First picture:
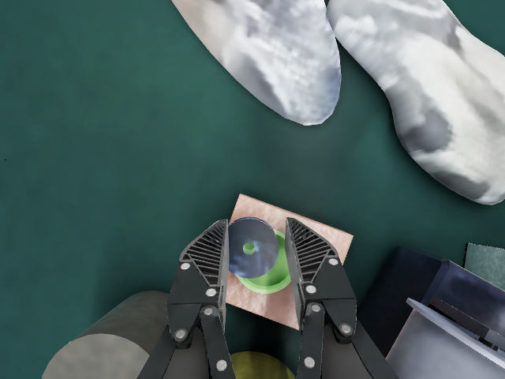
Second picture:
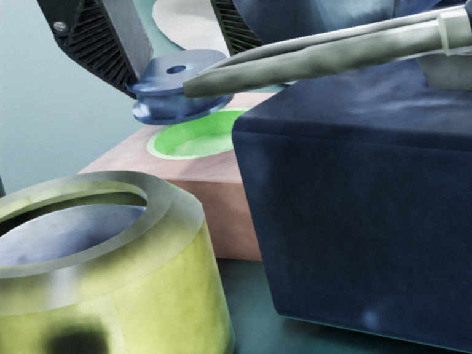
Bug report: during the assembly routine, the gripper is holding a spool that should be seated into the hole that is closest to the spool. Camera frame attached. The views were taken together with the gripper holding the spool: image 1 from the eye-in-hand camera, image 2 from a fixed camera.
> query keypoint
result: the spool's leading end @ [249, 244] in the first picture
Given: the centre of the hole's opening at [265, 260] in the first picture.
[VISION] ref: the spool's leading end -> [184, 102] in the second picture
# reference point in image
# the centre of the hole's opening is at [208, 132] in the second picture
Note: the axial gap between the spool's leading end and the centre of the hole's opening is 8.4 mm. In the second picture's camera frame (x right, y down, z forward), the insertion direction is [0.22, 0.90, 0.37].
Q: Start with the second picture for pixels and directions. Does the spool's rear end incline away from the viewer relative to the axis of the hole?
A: No

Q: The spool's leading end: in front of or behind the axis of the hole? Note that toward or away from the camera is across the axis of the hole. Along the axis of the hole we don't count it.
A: Behind

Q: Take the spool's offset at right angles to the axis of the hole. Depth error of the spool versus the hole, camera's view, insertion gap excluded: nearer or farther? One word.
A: farther

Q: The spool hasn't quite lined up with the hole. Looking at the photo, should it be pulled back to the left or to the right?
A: It should be pulled back to the right.

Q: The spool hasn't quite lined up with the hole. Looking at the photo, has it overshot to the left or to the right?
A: It has overshot to the left.

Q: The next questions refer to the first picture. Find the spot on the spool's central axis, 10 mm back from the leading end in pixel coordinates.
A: [249, 247]

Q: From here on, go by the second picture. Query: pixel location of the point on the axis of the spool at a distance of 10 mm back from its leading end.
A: [178, 79]

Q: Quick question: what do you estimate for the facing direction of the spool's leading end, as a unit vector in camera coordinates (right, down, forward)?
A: [0.21, 0.89, 0.41]

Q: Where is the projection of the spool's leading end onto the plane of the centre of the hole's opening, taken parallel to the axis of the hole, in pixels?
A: [189, 122]

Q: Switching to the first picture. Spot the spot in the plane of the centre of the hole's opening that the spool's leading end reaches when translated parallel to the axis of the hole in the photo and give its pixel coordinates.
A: [250, 242]

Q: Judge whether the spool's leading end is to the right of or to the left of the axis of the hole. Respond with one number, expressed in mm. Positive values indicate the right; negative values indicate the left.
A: -11.5

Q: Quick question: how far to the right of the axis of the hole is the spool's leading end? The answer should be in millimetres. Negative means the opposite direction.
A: -11.5
